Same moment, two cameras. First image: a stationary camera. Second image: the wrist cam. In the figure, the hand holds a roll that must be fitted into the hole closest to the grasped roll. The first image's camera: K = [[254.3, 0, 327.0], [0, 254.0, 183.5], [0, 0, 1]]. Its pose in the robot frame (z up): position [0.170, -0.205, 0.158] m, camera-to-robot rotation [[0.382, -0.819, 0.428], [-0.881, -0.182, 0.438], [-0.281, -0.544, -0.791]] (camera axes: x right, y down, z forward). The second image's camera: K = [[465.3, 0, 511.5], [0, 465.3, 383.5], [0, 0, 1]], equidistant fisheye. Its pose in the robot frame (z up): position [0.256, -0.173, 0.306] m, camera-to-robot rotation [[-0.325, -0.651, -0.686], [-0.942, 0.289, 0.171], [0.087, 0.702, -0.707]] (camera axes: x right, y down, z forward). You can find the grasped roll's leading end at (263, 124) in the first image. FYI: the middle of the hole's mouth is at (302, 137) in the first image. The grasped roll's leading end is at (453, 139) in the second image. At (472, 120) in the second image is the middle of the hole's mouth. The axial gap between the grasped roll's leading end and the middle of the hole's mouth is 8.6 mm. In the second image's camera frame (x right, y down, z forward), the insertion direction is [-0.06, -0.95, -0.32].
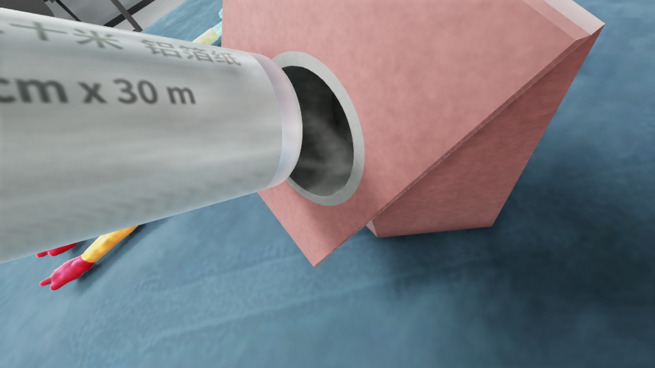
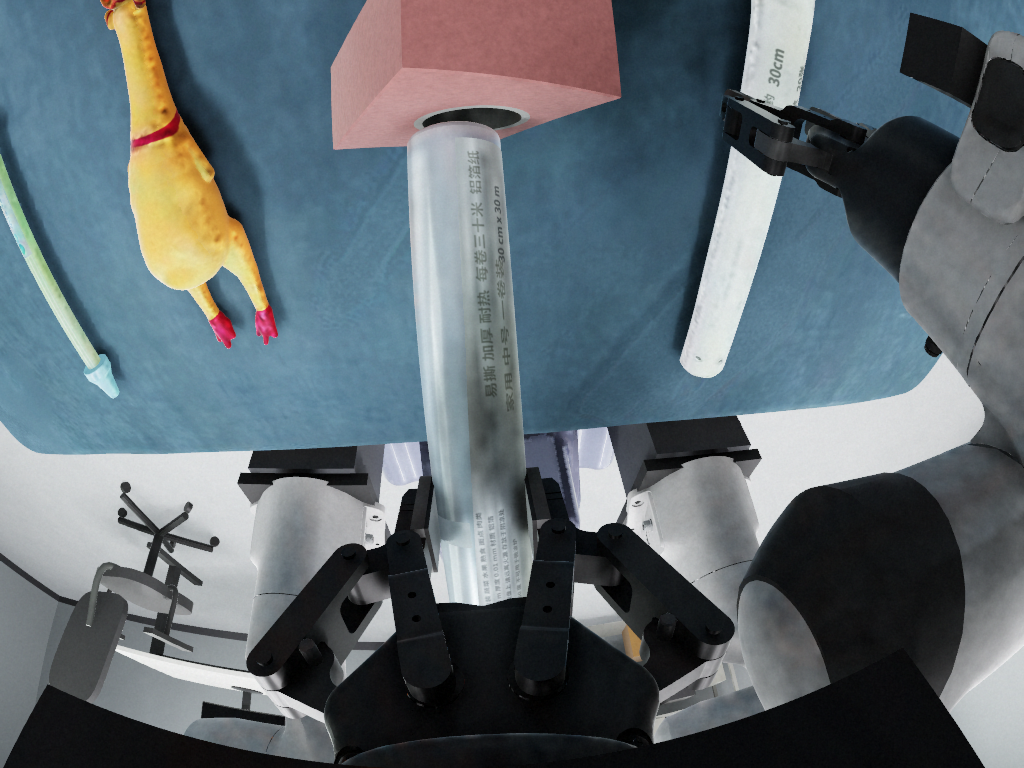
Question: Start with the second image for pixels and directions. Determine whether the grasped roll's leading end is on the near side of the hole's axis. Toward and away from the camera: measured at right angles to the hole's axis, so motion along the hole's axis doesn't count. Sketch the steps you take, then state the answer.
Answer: The second image: leading end at (453, 139), hole at (472, 120)
The first image: leading end at (263, 124), hole at (302, 137)
Let g be the gap along the axis, d the offset away from the second image's camera, and s the offset to the right in the second image
s ≈ -8.2 mm
In the second image it looks 7.3 mm out along the axis: 0.97 g + 0.24 d = 7.3
In the first image it looks -7.9 mm across the axis (down is positive): 0.83 d + 0.55 s = -7.9
Solving: g = 8.5 mm, d = -4.1 mm
So: Yes

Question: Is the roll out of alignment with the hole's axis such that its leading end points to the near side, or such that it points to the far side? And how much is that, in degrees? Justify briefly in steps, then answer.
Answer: If it were straight, the roll would be seen about 78° from end-on
It's seen about 65° from end-on
Its back end leans 78 - 65 = 13° to the near side, so its leading end points to the far side
So: 13° to the far side

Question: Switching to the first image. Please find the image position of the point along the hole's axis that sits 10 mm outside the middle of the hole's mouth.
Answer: (277, 147)

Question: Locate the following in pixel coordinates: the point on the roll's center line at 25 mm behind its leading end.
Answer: (174, 129)

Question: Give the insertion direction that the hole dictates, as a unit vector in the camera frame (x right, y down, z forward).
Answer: [0.69, -0.41, 0.60]

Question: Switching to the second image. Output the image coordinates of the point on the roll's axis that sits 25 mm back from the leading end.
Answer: (456, 194)

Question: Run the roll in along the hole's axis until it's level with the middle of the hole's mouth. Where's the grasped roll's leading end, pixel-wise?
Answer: (452, 120)

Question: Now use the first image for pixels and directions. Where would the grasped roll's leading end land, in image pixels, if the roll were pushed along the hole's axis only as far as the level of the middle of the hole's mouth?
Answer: (285, 117)
